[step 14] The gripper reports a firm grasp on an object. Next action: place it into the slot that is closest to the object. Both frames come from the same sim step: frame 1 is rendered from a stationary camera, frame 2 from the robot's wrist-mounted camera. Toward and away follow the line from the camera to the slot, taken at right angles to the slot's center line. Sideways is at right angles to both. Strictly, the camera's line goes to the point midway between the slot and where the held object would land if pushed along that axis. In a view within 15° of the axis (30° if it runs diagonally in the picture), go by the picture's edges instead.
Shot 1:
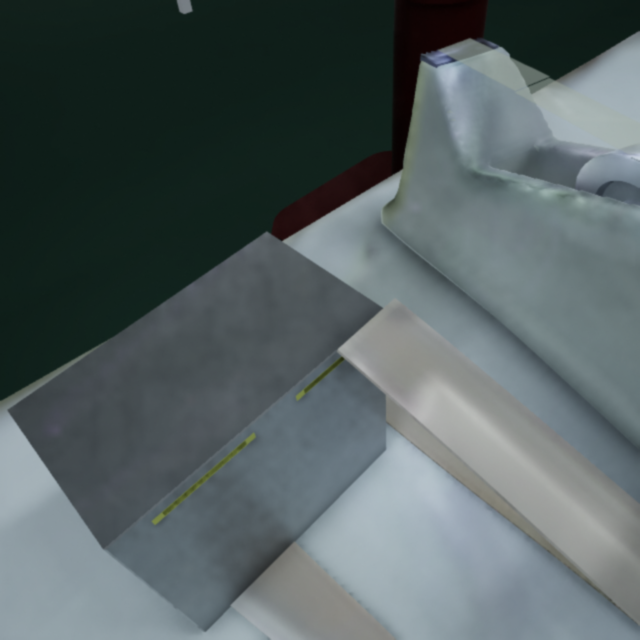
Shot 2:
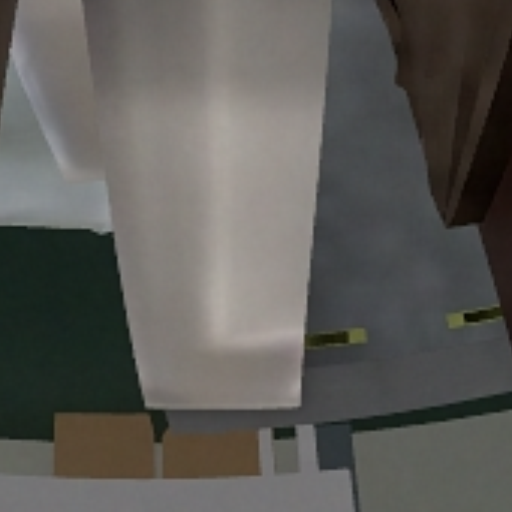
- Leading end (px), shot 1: [365, 322]
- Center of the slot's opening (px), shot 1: [337, 362]
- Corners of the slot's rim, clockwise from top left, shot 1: [303, 389], [368, 333], [368, 338], [304, 393]
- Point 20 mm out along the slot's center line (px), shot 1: [391, 404]
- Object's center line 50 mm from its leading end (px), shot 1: [519, 452]
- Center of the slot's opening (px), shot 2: [273, 345]
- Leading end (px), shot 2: [222, 407]
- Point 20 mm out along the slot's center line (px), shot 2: [278, 309]
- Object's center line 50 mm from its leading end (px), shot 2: [208, 243]
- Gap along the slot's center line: 2.5 mm
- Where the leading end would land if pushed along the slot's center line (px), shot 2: [222, 410]
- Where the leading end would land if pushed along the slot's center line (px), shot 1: [358, 317]

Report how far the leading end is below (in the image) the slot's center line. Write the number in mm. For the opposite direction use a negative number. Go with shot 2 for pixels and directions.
+11.6

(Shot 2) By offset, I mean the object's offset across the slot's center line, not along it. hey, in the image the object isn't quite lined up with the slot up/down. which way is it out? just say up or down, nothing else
down

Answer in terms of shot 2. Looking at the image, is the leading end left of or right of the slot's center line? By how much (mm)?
Left, 8.9 mm

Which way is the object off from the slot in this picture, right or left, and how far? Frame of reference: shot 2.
Left, 8.9 mm

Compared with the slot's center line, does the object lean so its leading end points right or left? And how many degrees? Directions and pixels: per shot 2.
Right, 1°

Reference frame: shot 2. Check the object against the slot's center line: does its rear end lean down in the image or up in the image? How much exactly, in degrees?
Up, 12°

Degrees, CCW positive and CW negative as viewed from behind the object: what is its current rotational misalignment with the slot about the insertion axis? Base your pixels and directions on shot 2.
-6°

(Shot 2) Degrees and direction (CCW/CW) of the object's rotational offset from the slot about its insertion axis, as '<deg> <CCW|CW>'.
6 CW
